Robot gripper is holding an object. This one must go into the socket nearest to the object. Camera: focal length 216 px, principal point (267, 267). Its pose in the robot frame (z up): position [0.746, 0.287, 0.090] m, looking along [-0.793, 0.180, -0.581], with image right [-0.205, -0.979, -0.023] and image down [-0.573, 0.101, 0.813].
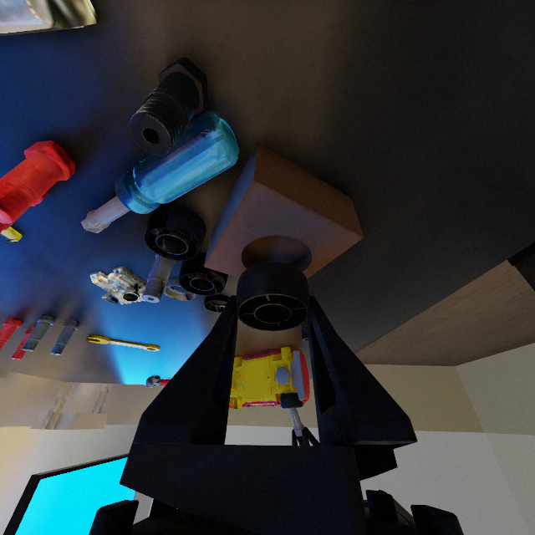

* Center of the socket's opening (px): (276, 259)
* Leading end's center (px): (272, 284)
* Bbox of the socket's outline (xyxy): [241, 235, 311, 278]
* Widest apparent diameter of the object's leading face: 69 px
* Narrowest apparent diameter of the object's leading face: 43 px
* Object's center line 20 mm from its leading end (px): (272, 310)
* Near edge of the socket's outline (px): (276, 235)
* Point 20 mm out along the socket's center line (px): (276, 284)
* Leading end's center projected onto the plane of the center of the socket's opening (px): (272, 265)
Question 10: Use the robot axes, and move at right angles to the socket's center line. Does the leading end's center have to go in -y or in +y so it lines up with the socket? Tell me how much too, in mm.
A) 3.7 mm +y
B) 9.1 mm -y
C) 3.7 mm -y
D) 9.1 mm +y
C
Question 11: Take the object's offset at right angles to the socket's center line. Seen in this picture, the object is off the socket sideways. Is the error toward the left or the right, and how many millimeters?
Toward the left, 2.5 mm
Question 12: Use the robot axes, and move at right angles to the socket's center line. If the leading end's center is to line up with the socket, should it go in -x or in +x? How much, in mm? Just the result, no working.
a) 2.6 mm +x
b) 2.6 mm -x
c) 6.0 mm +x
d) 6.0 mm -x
c
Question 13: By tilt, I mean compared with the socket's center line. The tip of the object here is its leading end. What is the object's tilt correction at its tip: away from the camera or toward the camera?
The tip needs 7° toward the camera.
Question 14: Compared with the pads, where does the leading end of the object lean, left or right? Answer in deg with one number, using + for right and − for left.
0
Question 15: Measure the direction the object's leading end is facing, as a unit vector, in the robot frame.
[-0.12, 0.04, -0.99]
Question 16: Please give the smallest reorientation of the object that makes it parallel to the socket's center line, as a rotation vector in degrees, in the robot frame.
[-2, -7, 0]
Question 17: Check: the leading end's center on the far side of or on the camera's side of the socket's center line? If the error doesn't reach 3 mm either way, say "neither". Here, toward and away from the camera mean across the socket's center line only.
Far side
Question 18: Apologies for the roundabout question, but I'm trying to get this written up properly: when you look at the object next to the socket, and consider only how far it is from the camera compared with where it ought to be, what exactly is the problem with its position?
It's too far from the camera
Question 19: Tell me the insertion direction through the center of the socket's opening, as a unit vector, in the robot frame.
[0.00, 0.00, -1.00]
